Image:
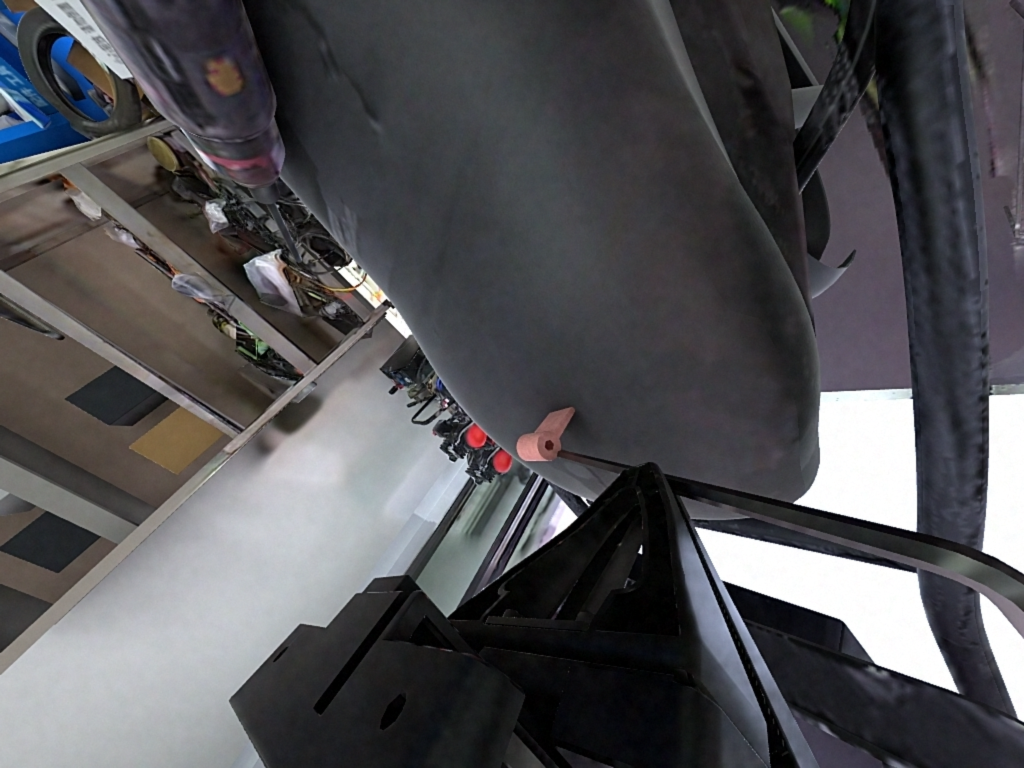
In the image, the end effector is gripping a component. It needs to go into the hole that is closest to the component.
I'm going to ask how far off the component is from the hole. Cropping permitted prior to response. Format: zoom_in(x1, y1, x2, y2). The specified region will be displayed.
zoom_in(510, 400, 610, 500)
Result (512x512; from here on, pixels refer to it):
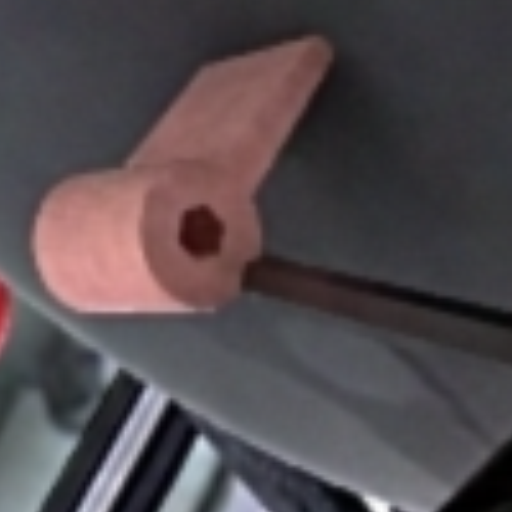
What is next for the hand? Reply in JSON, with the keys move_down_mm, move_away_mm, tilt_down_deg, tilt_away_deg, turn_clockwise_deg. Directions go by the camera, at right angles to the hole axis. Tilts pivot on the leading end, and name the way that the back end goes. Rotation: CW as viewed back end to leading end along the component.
{"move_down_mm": -5.5, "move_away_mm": -6.4, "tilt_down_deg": -7, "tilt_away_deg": 14, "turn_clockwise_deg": 0}
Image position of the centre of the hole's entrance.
[201, 233]
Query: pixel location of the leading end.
[261, 279]
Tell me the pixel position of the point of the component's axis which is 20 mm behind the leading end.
[343, 301]
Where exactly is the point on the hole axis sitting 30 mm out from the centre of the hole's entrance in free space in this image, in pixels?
[381, 217]
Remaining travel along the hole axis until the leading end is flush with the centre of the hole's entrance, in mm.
2 mm
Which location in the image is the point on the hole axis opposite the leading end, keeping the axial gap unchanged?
[210, 232]
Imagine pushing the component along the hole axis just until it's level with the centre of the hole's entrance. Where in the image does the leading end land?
[252, 280]
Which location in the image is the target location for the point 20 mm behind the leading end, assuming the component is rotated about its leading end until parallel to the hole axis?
[381, 274]
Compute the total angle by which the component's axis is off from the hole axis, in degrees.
15
